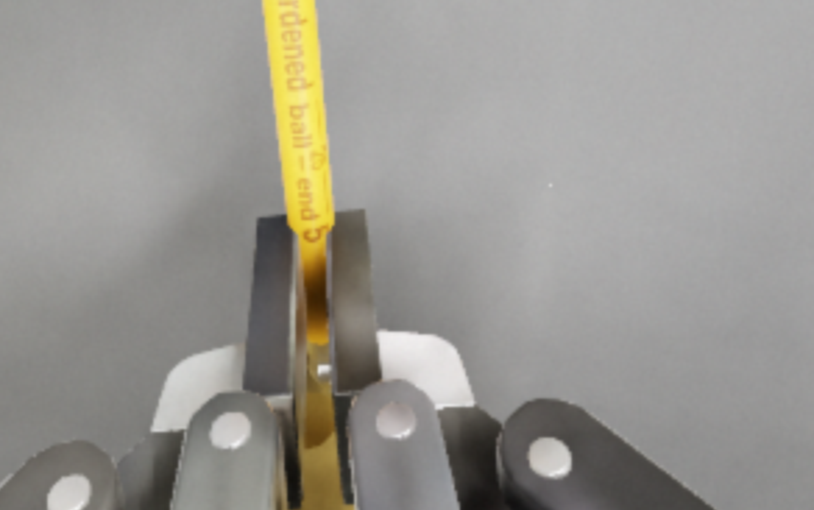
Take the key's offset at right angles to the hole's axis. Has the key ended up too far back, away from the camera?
Yes
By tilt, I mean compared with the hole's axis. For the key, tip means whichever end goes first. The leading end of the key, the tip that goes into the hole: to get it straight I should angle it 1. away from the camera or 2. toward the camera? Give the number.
2
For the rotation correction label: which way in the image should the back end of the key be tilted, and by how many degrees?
Left, 4°
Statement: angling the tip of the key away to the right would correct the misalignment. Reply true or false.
true
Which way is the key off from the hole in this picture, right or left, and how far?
Right, 5 mm
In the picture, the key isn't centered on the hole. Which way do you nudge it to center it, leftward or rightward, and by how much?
Leftward, 5 mm
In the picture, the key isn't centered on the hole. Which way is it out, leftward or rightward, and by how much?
Rightward, 5 mm
